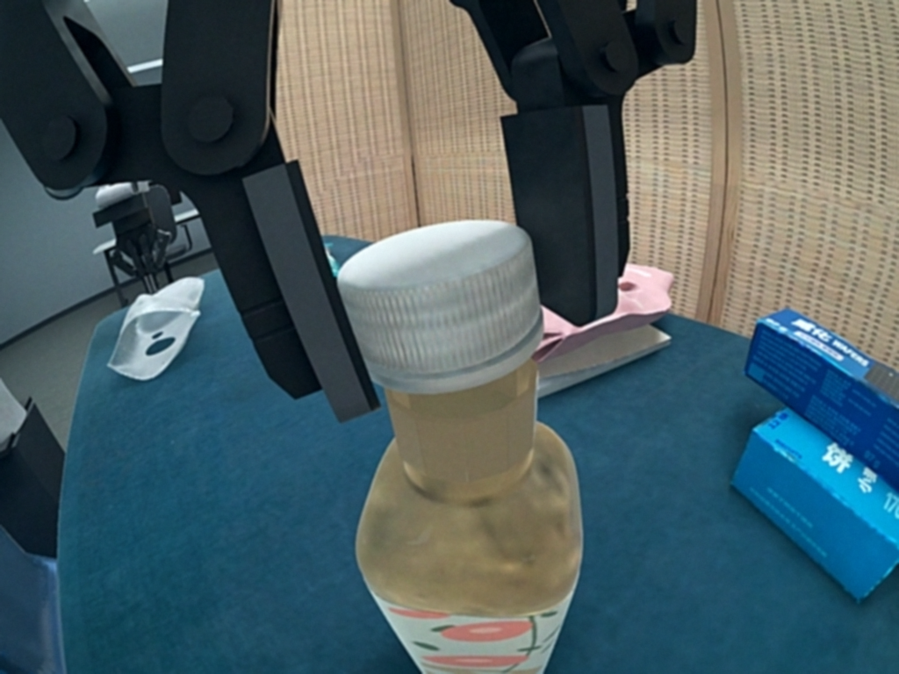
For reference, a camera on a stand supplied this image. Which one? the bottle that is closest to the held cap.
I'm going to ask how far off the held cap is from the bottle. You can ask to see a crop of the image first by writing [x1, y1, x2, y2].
[320, 200, 590, 470]
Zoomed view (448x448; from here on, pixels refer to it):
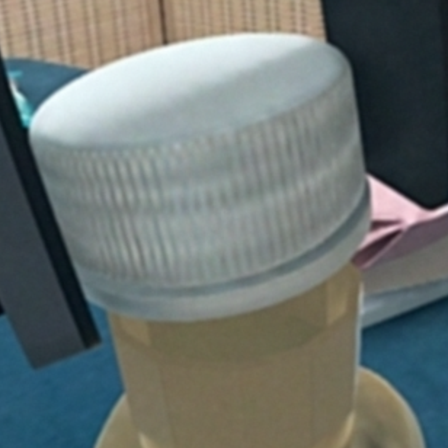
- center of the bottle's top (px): (232, 286)
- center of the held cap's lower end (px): (217, 223)
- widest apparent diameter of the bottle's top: 258 px
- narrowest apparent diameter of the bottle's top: 146 px
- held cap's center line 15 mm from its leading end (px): (191, 108)
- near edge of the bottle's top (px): (241, 372)
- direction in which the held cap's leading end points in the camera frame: [0.19, 0.85, 0.50]
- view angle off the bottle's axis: 57 deg
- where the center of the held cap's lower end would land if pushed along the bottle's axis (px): (222, 274)
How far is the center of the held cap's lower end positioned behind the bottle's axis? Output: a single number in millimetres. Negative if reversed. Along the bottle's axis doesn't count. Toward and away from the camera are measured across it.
2.9
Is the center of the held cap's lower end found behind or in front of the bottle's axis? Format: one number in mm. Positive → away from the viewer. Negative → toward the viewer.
2.9
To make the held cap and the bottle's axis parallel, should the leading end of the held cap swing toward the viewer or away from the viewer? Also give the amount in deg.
toward, 2 deg
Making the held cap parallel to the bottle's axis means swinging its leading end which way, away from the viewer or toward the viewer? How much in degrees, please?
toward, 2 deg
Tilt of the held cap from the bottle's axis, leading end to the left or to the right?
right
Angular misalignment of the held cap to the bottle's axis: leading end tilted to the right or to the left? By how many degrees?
right, 6 deg
